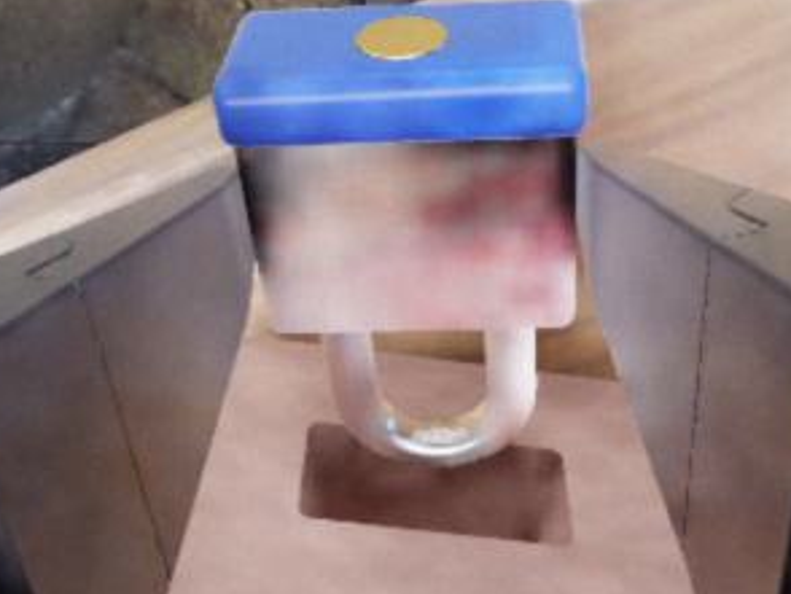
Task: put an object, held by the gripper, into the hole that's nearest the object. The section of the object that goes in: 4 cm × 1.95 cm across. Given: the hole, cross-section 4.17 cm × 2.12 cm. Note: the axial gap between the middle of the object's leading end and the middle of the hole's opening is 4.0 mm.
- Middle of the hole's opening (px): (436, 481)
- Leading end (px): (438, 459)
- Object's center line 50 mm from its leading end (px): (414, 186)
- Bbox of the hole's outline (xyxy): [295, 420, 574, 547]
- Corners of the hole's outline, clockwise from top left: (309, 420), (561, 450), (574, 547), (295, 516)
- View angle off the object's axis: 44 degrees
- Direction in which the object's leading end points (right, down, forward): [0.07, 0.79, 0.61]
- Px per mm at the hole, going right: 6.4
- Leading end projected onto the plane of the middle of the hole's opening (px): (435, 478)
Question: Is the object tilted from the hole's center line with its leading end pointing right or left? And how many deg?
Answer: Right, 12 degrees
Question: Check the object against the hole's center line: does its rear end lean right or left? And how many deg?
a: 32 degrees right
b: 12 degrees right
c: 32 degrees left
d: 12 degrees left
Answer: d
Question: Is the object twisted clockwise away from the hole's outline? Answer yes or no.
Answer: Yes
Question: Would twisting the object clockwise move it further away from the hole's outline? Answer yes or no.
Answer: Yes
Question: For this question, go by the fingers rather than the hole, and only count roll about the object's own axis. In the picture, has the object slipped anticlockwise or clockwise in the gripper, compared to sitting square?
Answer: clockwise
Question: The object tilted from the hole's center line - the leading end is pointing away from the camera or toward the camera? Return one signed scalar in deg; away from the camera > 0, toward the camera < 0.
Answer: +6
